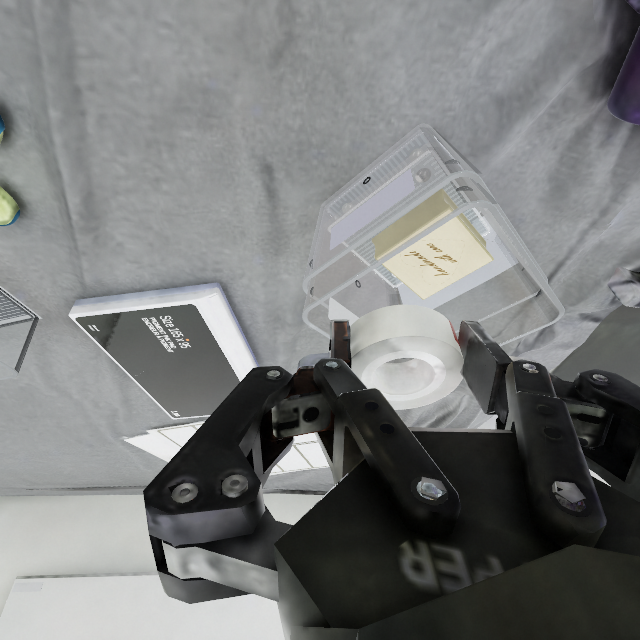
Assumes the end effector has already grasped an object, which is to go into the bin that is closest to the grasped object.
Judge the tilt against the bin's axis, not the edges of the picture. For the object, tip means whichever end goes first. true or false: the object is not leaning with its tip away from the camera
false

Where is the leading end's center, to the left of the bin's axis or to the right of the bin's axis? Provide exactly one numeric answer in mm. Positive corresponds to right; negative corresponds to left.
-20

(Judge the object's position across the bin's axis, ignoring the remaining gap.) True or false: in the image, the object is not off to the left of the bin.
False

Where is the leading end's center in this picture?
x=397, y=344

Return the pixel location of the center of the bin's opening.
x=434, y=316

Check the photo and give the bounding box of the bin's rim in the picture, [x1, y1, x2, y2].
[300, 199, 564, 384]

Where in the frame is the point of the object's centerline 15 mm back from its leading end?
x=401, y=370

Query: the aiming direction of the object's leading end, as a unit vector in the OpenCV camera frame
[0.01, -0.71, 0.71]

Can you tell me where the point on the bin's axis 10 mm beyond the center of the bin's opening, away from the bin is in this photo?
x=438, y=332

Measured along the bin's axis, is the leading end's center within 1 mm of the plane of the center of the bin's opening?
No

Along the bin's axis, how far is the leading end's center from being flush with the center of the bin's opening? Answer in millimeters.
16 mm
